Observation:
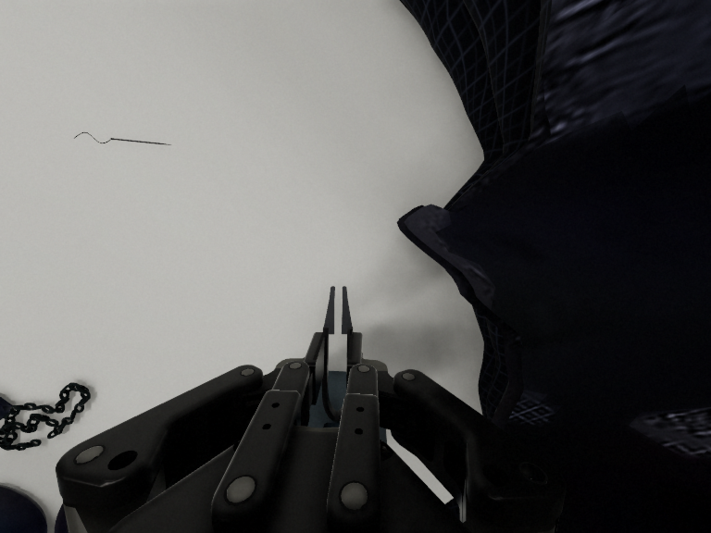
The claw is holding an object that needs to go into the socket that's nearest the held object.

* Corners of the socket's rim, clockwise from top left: x=323, y=422, x=362, y=424, x=362, y=444, x=320, y=442
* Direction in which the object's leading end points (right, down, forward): [-0.02, 1.00, 0.01]
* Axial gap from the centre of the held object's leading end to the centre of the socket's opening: 2.6 mm
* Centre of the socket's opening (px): x=342, y=433
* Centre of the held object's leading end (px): x=336, y=418
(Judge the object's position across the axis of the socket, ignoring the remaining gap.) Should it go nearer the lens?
Yes
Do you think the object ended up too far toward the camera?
No
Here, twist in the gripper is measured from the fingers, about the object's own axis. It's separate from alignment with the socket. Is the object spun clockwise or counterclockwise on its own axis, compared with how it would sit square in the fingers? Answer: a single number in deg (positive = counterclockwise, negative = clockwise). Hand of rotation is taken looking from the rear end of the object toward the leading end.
+1
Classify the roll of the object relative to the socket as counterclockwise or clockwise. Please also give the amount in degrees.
1 degree counterclockwise
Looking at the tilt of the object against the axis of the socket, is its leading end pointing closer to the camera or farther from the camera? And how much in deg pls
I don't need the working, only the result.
14 degrees closer
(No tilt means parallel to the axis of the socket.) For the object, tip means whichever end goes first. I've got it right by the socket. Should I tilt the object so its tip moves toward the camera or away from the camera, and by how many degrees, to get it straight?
Tip away from the camera, 14°
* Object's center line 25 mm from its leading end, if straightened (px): x=337, y=381
